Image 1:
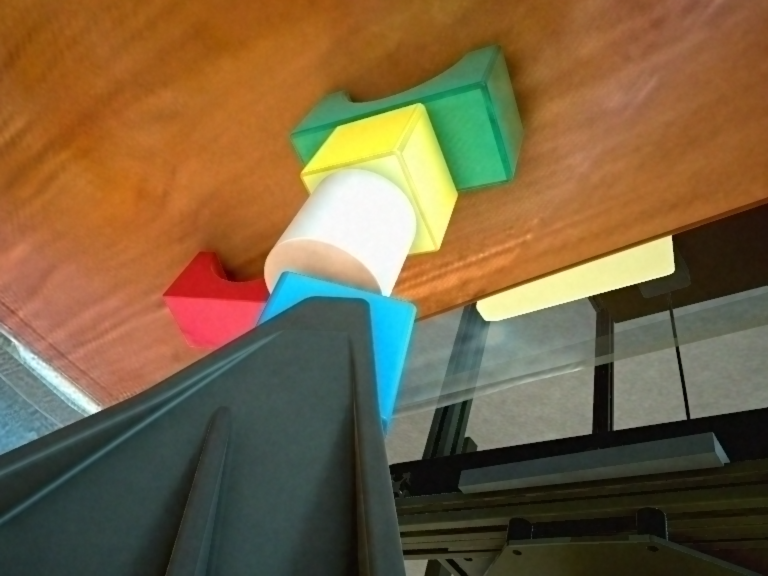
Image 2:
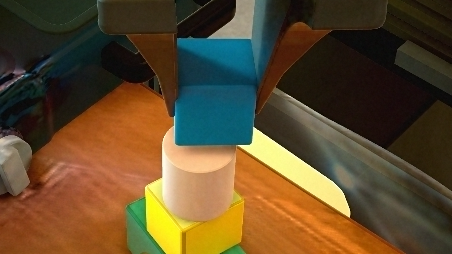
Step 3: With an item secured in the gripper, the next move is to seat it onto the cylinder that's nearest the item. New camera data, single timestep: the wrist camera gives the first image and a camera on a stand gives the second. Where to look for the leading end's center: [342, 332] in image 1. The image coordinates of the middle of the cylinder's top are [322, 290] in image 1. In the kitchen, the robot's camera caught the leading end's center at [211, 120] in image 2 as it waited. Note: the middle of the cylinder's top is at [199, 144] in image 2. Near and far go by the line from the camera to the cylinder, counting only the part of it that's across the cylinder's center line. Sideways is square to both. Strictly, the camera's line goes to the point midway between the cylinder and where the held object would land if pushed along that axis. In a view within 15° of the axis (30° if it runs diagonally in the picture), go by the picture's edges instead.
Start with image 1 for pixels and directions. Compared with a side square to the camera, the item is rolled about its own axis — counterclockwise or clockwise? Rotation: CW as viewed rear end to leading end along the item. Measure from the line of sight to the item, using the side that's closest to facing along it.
counterclockwise
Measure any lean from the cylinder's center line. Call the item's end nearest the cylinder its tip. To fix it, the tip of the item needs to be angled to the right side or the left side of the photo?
It needs to be angled to the right side.
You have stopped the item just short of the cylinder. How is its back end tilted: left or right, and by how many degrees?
Right, 5°
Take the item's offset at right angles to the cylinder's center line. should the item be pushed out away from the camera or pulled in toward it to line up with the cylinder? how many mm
pulled in toward the camera, 3.1 mm
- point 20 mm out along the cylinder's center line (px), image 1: [286, 354]
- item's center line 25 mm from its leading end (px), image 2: [214, 69]
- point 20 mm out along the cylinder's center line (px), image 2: [200, 107]
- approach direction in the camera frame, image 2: [-0.04, 0.70, 0.72]
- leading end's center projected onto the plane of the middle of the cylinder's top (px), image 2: [211, 130]
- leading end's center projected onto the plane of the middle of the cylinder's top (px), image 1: [350, 315]
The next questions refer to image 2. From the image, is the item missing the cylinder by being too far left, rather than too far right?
No
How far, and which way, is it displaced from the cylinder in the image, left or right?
4.4 mm right
